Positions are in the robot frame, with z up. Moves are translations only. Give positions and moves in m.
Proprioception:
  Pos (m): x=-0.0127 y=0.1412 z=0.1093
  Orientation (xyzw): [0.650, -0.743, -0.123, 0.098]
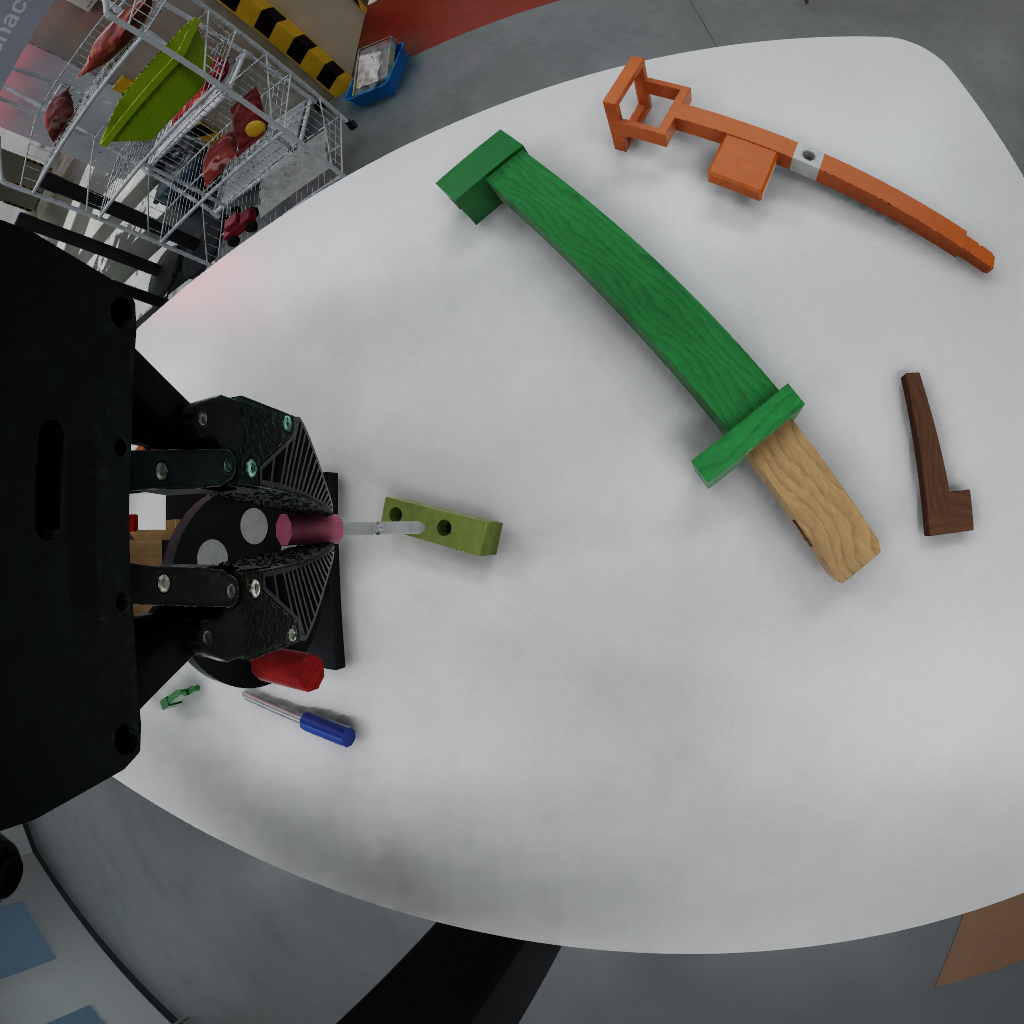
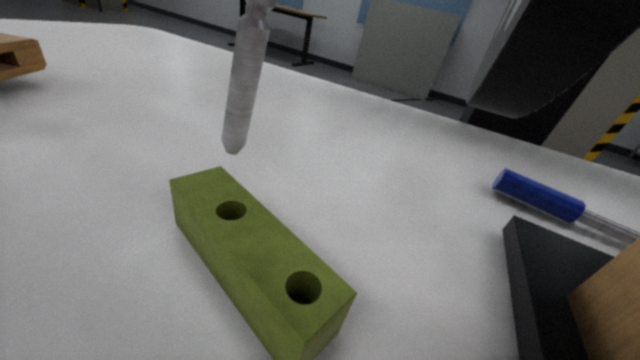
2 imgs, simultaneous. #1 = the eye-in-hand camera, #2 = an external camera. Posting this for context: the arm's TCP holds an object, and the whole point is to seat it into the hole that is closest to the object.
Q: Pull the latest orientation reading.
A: [0.650, -0.743, -0.123, 0.098]
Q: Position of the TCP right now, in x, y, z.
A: x=-0.0127 y=0.1412 z=0.1093
